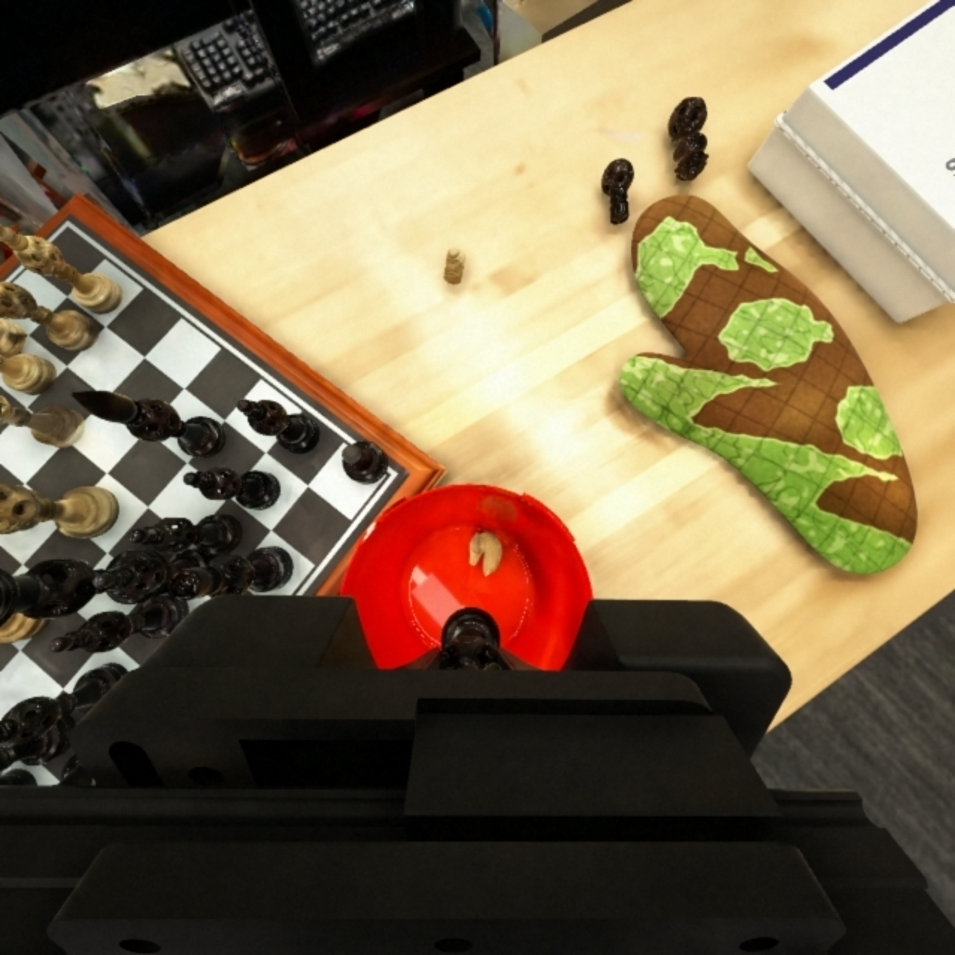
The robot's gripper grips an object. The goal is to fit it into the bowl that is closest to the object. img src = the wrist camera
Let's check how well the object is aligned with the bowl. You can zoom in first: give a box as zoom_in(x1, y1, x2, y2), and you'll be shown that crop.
zoom_in(180, 435, 700, 955)
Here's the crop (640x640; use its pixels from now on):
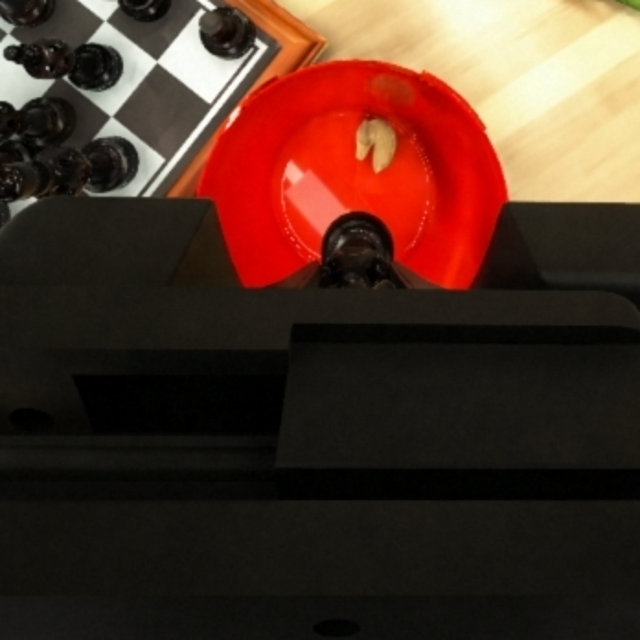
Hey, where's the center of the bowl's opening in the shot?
x=353, y=216
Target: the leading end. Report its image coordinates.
x=357, y=249
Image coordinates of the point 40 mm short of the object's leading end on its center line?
x=358, y=282
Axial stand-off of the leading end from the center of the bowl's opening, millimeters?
Unclear from nearly end-on: probably 0 to 11 mm. A look from the side would help.
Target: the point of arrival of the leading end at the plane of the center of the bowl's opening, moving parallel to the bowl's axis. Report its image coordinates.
x=357, y=247
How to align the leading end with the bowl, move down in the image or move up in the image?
up
